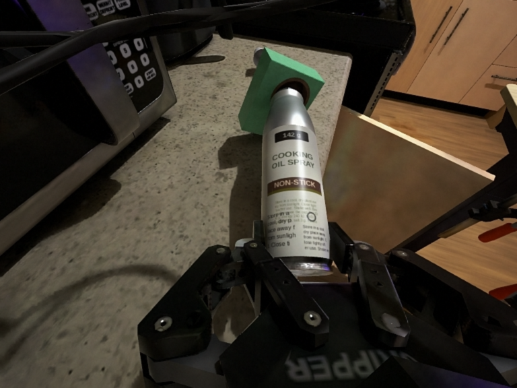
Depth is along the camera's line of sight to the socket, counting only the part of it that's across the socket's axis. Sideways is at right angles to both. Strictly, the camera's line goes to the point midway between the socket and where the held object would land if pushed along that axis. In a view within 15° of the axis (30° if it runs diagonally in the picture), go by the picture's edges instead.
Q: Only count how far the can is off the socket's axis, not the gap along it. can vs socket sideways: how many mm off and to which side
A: 2.9 mm, left

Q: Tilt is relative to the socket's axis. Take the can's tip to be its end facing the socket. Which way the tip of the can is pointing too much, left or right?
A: It points too much to the right.

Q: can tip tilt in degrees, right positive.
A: 15

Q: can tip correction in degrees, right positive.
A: -15

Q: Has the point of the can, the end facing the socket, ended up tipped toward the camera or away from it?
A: Toward the camera

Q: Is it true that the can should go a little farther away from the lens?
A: Yes

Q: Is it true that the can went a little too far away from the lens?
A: No
